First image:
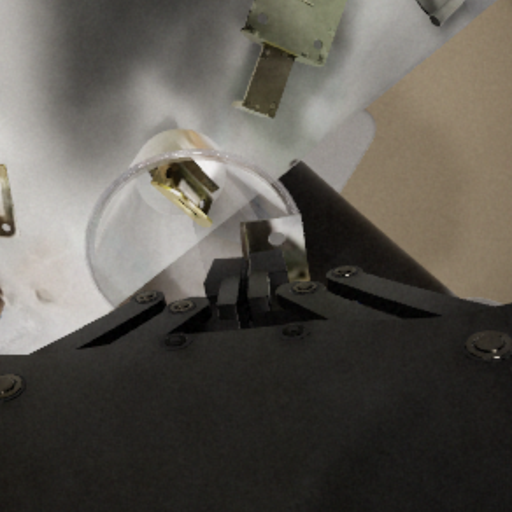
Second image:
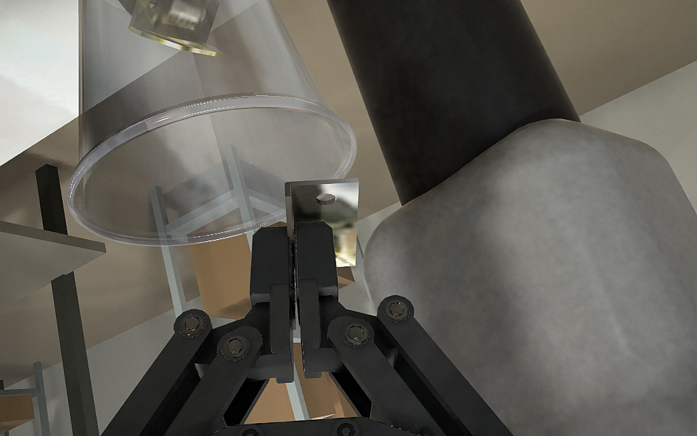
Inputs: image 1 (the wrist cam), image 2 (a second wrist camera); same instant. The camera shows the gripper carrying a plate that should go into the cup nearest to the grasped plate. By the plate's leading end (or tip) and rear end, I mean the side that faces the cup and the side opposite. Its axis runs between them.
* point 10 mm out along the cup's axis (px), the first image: [201, 277]
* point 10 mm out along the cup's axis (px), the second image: [231, 222]
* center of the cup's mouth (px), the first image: [197, 258]
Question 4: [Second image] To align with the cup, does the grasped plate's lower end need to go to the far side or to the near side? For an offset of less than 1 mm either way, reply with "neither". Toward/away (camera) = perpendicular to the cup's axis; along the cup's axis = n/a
near side
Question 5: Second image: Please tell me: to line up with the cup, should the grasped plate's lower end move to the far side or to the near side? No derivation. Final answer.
near side
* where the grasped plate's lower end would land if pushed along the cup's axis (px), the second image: [306, 172]
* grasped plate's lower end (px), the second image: [323, 226]
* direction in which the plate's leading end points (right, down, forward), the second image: [-0.07, -0.84, 0.53]
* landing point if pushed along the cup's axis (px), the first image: [265, 253]
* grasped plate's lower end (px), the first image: [281, 280]
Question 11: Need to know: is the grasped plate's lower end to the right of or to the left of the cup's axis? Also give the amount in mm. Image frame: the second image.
21.5 mm right
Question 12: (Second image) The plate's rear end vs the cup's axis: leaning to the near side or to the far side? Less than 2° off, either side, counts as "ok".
near side
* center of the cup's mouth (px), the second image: [221, 186]
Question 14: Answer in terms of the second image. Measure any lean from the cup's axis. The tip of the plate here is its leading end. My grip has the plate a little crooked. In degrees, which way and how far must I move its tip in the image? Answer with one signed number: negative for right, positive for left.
13°
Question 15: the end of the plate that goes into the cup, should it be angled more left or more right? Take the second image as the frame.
left
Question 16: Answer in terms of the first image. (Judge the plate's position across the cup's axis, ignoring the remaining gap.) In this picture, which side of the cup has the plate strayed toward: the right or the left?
It has strayed toward the right.
